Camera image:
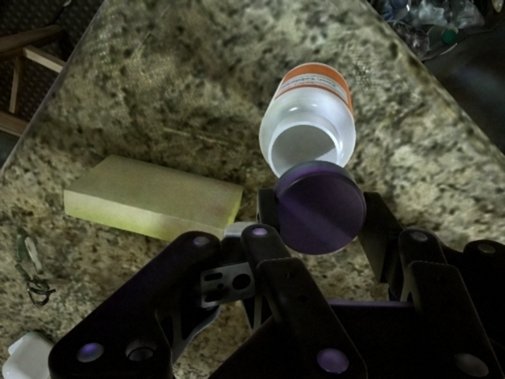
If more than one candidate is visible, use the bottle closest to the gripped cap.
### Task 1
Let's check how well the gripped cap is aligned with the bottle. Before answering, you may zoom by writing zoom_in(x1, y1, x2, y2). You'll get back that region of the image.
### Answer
zoom_in(200, 90, 400, 290)
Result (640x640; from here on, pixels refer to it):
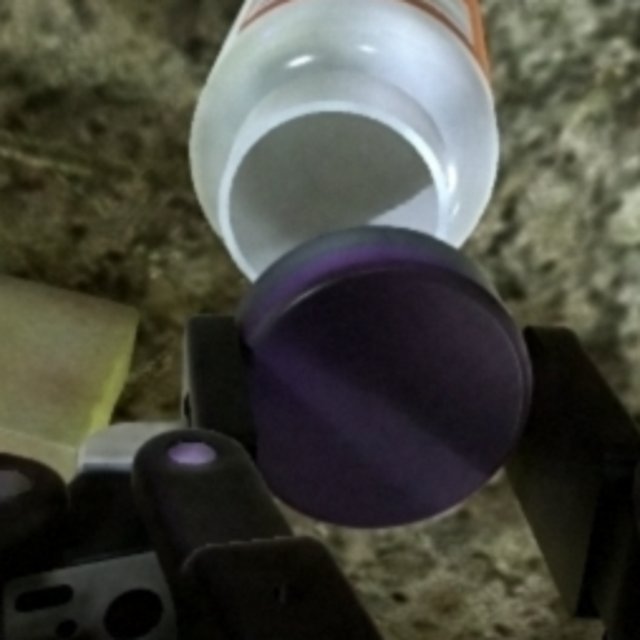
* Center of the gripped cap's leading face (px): (365, 358)
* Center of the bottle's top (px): (332, 211)
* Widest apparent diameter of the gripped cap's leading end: 288 px
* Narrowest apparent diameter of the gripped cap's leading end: 252 px
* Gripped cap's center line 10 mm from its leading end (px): (377, 392)
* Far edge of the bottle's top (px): (321, 314)
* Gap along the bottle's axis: 19.7 mm
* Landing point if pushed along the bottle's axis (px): (370, 294)
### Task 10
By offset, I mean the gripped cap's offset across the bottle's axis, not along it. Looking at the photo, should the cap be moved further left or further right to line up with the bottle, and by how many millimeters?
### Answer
Further left, 7.0 mm
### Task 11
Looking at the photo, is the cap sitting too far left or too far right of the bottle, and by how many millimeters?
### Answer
Too far right, 7.0 mm
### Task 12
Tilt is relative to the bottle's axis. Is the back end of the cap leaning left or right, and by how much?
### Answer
Right, 11°
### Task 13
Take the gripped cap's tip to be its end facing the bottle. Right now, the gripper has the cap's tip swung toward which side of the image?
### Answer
Left
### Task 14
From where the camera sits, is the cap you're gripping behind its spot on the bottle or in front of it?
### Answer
Behind
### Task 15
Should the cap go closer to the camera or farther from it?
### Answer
Closer
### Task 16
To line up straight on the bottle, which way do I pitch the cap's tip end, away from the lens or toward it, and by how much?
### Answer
Toward the lens, 4°
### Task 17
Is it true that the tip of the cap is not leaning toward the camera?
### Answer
Yes
